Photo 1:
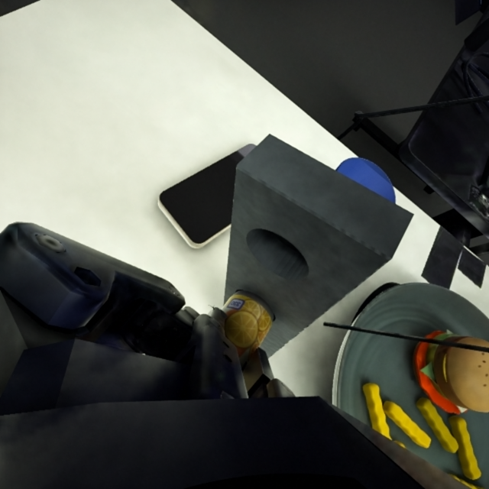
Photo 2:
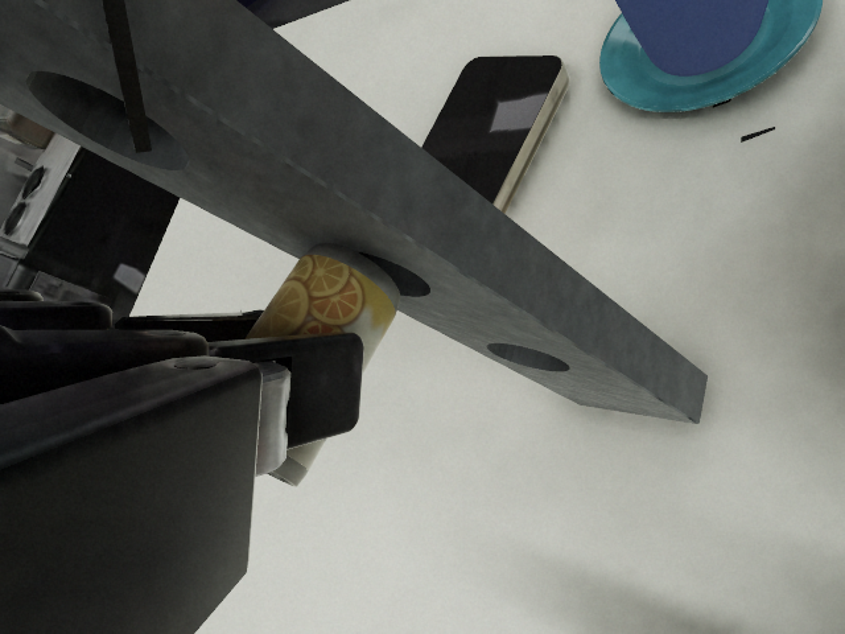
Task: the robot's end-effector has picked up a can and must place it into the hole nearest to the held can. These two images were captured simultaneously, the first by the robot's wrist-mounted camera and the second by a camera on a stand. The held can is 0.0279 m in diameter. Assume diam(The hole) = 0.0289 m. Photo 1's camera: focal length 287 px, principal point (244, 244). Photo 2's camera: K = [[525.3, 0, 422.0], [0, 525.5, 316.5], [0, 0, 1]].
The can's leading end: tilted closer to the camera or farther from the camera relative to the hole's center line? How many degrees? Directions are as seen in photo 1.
Farther, 14 deg
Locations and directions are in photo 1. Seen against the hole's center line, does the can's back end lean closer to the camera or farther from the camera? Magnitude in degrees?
Closer, 14 deg
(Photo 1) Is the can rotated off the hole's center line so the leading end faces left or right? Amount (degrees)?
Left, 2 deg
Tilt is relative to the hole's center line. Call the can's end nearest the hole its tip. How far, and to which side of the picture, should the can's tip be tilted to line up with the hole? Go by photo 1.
2° to the right
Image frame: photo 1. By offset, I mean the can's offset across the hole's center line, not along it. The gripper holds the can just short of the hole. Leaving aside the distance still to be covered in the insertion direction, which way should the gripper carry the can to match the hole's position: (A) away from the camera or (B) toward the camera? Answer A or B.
A
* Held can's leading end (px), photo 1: (253, 307)
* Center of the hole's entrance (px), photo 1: (255, 305)
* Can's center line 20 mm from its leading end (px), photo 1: (235, 334)
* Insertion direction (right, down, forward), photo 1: [0.58, -0.69, 0.44]
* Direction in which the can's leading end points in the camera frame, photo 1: [0.50, -0.57, 0.65]
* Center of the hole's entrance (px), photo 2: (378, 275)
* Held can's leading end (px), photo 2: (355, 276)
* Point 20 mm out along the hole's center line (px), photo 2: (353, 345)
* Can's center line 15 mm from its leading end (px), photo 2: (325, 323)
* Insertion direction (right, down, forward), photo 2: [0.30, -0.93, 0.23]
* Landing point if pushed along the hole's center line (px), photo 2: (359, 264)
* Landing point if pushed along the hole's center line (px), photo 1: (256, 302)
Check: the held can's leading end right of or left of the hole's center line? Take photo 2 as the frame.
Left
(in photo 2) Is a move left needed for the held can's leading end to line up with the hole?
No
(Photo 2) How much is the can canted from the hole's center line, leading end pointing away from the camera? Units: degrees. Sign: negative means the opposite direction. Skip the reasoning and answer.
+10
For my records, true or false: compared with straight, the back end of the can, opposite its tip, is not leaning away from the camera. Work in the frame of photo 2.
True
